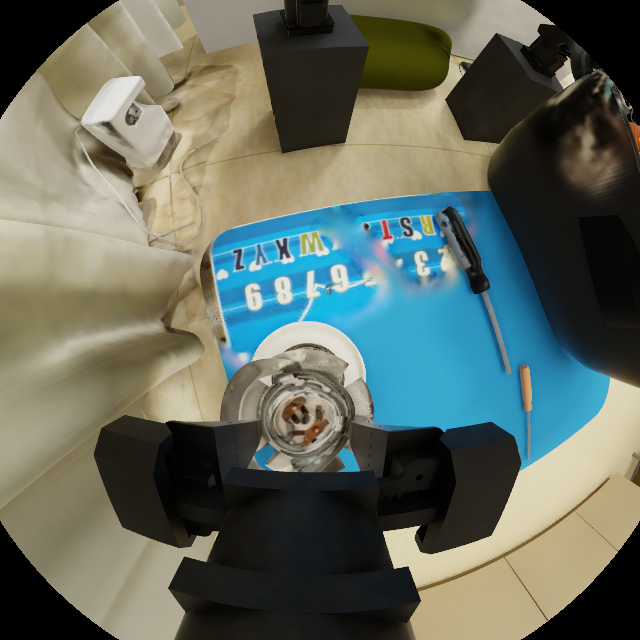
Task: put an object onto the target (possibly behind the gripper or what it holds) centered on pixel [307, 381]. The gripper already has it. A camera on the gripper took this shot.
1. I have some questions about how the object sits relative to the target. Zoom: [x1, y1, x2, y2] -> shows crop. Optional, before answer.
[190, 290, 440, 540]
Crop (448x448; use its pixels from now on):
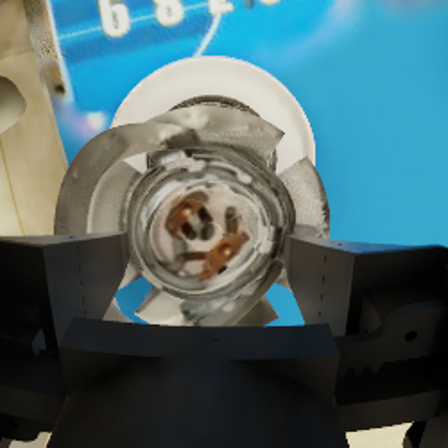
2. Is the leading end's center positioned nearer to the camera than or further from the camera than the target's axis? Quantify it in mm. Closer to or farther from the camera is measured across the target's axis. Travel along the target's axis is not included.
9.8 mm further
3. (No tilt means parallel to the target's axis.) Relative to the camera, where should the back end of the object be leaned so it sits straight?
Away from the camera
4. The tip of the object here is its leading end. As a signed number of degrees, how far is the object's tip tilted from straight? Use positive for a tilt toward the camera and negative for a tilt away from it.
-12.7°
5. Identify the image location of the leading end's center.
x=207, y=228
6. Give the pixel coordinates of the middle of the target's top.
x=210, y=163
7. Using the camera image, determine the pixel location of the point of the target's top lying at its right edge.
x=315, y=166
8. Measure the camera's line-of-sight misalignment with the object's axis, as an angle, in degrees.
14.9
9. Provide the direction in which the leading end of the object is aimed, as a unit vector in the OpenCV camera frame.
[-0.03, 0.12, 0.99]
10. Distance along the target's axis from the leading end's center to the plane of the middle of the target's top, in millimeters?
Hard to tell from this far: roughly 46 to 71 mm. A closer look would help.
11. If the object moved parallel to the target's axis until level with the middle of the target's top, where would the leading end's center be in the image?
x=209, y=182
